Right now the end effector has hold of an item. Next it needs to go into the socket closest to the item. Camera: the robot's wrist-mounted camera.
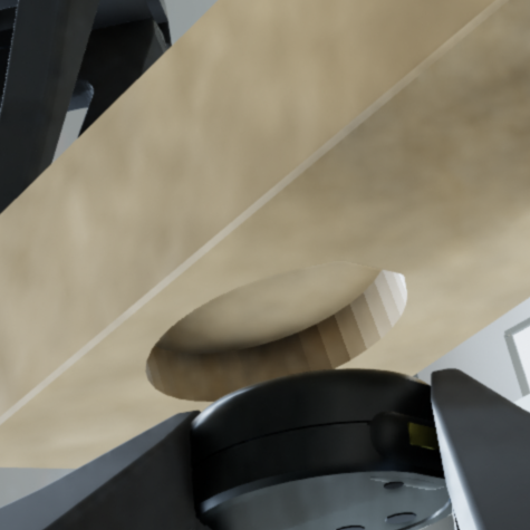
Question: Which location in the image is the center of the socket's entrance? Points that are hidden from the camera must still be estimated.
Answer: (281, 336)

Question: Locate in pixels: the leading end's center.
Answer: (315, 402)

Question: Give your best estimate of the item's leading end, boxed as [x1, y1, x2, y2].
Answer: [195, 355, 433, 444]

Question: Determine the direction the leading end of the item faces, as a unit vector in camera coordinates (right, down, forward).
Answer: [-0.15, -0.90, 0.41]

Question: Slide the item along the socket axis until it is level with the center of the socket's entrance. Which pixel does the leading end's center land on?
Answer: (266, 262)

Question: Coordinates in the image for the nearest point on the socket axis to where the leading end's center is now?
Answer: (325, 462)

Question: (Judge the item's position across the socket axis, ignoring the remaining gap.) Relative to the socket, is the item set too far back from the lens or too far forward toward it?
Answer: Too far forward toward the lens, 20.7 mm.

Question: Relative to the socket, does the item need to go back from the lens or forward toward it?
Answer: Back from the lens, 20.7 mm.

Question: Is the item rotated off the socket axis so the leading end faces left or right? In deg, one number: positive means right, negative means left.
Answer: 11

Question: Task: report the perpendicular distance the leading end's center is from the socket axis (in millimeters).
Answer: 20.8
